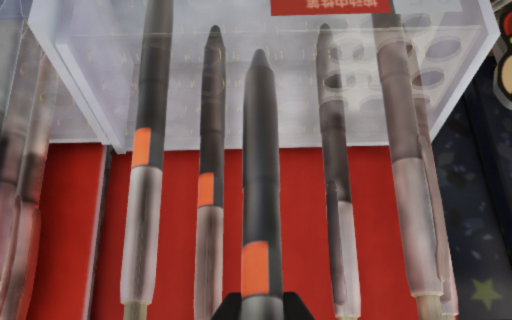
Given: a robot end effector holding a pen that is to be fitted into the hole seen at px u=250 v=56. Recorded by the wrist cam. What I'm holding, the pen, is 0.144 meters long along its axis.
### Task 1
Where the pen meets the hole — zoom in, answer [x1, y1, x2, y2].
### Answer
[200, 0, 350, 150]
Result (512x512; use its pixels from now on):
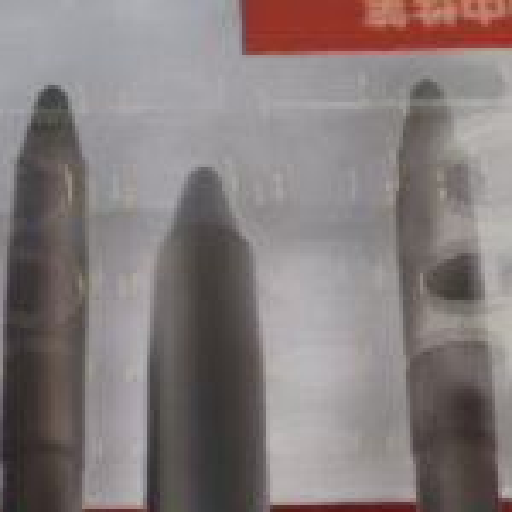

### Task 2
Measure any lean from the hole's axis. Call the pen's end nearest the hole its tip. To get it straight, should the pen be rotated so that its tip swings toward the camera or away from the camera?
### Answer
Toward the camera

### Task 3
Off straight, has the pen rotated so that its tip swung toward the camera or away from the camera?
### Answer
Away from the camera

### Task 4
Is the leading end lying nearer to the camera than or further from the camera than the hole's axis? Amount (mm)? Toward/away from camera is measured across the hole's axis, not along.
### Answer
nearer, 5.2 mm

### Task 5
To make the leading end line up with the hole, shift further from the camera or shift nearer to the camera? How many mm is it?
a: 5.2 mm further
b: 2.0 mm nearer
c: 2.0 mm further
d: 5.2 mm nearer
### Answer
a

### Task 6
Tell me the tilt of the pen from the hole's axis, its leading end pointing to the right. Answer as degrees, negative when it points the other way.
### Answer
1

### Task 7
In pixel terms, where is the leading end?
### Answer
[203, 175]

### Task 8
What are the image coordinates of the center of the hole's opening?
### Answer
[173, 191]

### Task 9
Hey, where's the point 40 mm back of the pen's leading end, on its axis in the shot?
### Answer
[206, 475]

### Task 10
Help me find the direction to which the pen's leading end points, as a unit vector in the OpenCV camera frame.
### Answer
[0.00, -0.79, 0.61]

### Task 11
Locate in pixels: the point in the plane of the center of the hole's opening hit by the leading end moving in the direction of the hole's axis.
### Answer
[203, 156]
